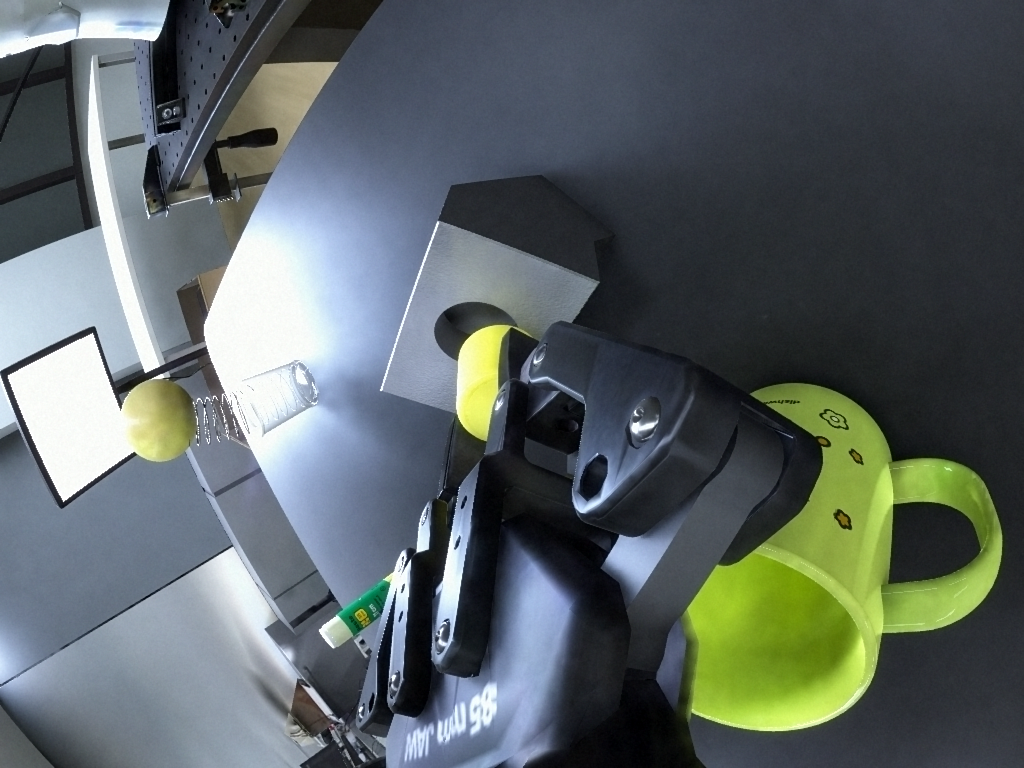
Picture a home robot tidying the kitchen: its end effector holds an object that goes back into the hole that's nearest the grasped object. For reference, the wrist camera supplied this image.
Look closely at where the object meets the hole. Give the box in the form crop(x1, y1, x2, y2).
crop(370, 180, 630, 440)
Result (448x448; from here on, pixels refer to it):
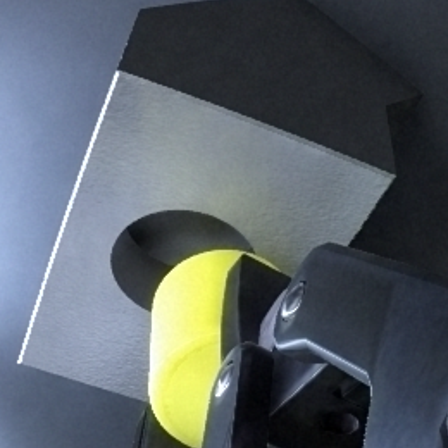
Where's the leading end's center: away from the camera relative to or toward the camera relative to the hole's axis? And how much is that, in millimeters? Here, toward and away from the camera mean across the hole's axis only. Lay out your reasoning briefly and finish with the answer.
Leading end at (224, 312), hole at (184, 268)
Gap along the axis ≈ 8.0 mm
Pushed straight in, it lands at (227, 287)
Its miss has a component of 13.4 px away from the camera
Scale that way ≈ 3.35 px/mm
Offset = 13.4 / 3.35 = 4.0 mm
Final answer: Away, 4.0 mm
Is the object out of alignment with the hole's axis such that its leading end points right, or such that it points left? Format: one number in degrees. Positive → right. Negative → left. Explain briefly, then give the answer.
Leading end at (224, 312)
10 mm back along its center line: (226, 339)
If it were straight, that would be at (221, 347)
The difference has a component of 4.0 px right
At about 4.89 px/mm, that's 4.0 / 4.89 = 0.8 mm
Its rear end leans asin(0.8 / 10) = 5° that way, so its leading end points left
Final answer: -5
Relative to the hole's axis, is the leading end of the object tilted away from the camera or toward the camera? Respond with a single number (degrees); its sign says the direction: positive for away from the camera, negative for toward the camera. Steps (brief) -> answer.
Leading end at (224, 312)
10 mm back along its center line: (226, 339)
If it were straight, that would be at (221, 347)
The difference has a component of 7.8 px toward the camera
At about 3.32 px/mm, that's 7.8 / 3.32 = 2.3 mm
Its rear end leans asin(2.3 / 10) = 13° that way, so its leading end points away from the camera
Final answer: 13
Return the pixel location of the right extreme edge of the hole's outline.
(257, 277)
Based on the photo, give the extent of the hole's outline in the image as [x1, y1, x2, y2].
[110, 210, 258, 320]
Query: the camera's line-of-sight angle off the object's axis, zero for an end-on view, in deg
32 degrees
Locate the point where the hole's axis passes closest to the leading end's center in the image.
(180, 294)
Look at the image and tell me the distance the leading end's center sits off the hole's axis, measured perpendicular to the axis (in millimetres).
10.6 mm
